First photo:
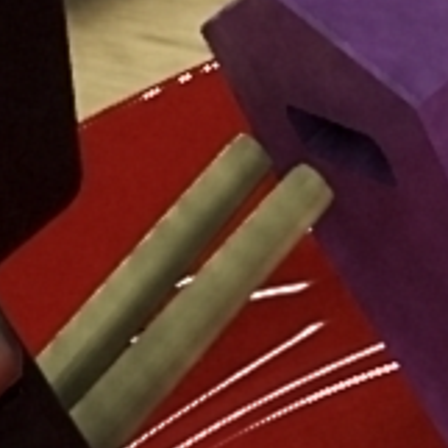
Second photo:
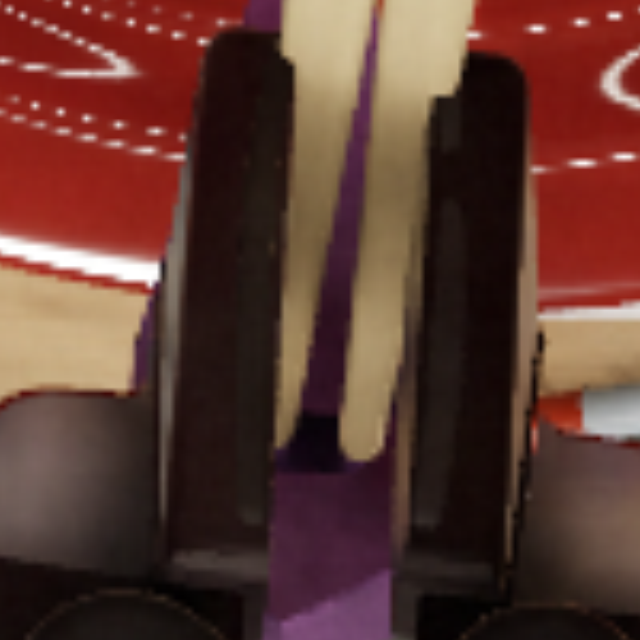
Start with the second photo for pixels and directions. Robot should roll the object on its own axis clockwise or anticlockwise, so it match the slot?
anticlockwise
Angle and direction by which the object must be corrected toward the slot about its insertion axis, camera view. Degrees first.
6° counterclockwise
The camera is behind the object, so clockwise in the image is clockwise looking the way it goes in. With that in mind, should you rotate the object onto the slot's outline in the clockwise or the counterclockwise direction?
Rotate it in the counterclockwise direction.
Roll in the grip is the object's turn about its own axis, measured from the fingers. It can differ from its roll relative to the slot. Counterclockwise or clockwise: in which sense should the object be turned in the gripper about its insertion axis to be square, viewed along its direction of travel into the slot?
Counterclockwise
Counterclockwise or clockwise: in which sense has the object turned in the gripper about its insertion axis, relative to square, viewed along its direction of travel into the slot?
Clockwise
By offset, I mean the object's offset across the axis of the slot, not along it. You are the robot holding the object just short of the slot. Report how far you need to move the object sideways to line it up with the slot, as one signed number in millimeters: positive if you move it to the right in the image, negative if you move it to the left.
-2 mm
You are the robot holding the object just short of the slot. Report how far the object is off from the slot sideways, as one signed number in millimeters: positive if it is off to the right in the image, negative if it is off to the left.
+2 mm
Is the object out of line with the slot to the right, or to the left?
right
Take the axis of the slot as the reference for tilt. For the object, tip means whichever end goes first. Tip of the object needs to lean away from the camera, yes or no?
Yes
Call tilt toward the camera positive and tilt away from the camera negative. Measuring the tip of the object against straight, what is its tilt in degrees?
+10°
